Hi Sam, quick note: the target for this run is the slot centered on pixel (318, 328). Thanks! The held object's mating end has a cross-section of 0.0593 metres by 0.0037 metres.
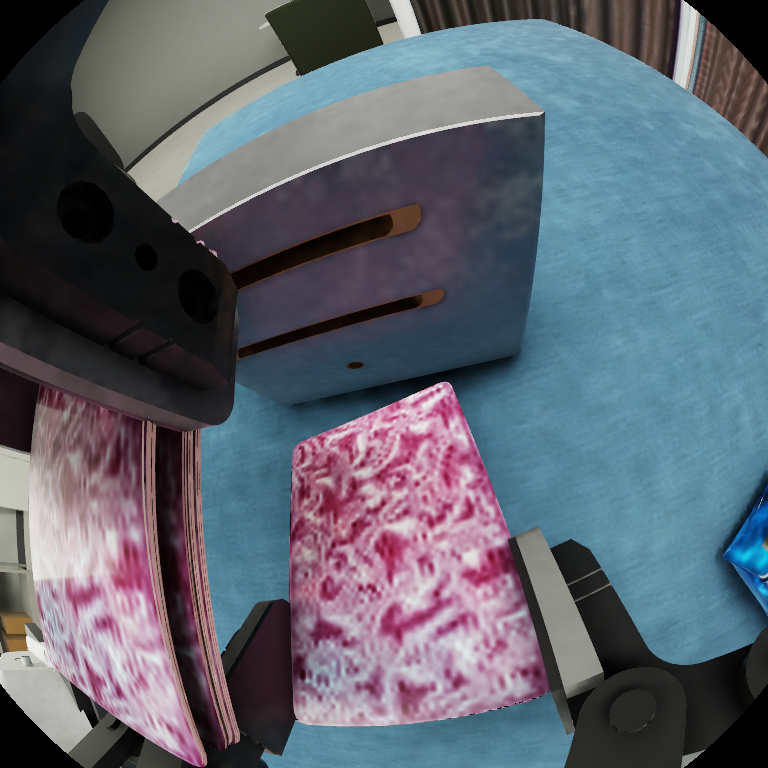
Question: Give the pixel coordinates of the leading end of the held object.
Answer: x=365, y=418
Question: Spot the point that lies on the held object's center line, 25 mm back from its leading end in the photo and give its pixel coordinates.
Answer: x=373, y=483
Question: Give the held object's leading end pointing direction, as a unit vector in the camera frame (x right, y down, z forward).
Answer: [-0.13, -0.65, 0.75]
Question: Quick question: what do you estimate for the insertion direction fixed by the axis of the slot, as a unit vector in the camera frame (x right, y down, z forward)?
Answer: [-0.12, -0.93, 0.36]
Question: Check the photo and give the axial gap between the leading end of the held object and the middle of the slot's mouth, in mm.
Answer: 21.1
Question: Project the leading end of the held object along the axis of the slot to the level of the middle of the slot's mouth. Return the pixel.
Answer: x=359, y=359
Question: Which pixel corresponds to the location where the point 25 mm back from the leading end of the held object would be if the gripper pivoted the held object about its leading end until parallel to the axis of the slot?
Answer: x=373, y=496
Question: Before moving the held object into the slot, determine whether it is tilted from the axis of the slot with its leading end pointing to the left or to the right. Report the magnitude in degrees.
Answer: 1° right
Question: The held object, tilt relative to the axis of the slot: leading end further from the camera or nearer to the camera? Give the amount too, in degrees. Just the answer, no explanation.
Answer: 28° further
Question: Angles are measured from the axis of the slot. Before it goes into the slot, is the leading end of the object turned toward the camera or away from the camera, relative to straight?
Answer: away
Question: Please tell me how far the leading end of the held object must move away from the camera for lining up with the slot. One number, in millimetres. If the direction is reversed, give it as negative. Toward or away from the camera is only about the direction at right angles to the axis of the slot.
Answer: -22.1
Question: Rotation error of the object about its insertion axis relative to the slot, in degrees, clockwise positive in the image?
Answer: -4
